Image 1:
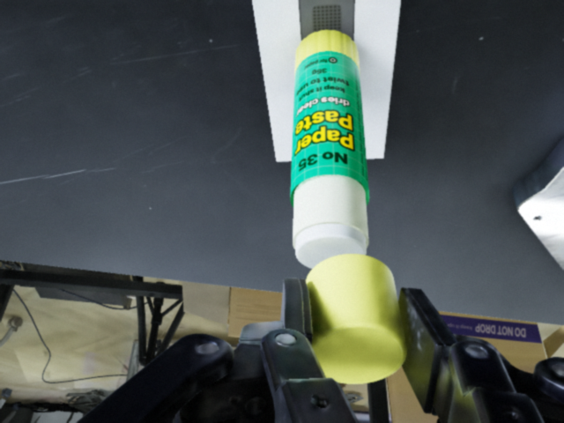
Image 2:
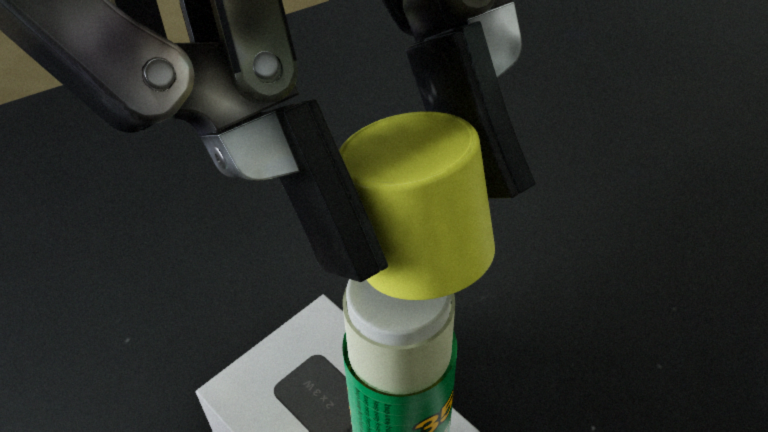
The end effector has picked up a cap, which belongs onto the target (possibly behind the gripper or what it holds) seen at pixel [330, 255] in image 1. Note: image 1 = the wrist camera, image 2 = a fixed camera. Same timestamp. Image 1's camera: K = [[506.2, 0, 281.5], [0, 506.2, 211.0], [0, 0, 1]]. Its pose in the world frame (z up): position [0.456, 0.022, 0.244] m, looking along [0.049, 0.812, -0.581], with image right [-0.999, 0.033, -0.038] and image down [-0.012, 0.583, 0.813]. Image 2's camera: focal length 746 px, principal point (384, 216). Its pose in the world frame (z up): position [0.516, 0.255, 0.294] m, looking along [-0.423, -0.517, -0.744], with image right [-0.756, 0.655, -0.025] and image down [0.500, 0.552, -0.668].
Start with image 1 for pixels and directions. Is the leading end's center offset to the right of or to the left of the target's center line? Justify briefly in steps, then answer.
Leading end at (349, 285), target at (330, 255)
Gap along the axis ≈ 10.1 mm
Pushed straight on, it lands at (348, 260)
Its miss has a component of 17.3 px to the right
Scale that way ≈ 2.85 px/mm
Offset = 17.3 / 2.85 = 6.1 mm
Answer: right
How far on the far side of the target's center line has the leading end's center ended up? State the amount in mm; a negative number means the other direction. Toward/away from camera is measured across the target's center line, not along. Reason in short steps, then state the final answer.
Image 1: leading end at (349, 285), target at (330, 255)
Image 2: leading end at (427, 254), target at (398, 288)
Let g be the gap along the axis, d the offset away from image 1's camera, and s the offset to the right in image 1
s ≈ 6.1 mm
In image 1 it looks 10.4 mm out along the axis: 0.86 g + 0.51 d - 0.01 s = 10.4
In image 2 it looks 7.5 mm out along the axis: 0.59 g - 0.57 d + 0.57 s = 7.5
Solving: g = 10.1 mm, d = 3.4 mm
Answer: 3.4
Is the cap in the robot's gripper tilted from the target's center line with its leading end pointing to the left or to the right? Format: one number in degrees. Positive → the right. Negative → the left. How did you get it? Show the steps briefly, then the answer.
Leading end at (349, 285)
20 mm back along its center line: (354, 332)
If it were straight, that would be at (351, 341)
The difference has a component of 2.4 px to the right
At about 3.19 px/mm, that's 2.4 / 3.19 = 0.8 mm
Its rear end leans asin(0.8 / 20) = 2° that way, so its leading end points to the left
Answer: -2
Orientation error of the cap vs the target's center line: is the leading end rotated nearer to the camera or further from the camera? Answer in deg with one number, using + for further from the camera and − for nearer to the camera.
16
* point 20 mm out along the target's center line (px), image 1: (331, 308)
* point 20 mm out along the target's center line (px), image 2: (397, 233)
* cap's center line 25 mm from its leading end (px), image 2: (409, 161)
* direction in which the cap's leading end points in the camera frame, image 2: [0.19, 0.80, 0.57]
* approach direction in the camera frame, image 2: [0.03, 0.67, 0.74]
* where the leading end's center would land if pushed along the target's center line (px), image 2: (427, 281)
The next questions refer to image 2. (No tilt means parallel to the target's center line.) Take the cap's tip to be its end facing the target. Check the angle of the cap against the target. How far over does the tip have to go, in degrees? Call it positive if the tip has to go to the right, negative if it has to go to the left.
-10°
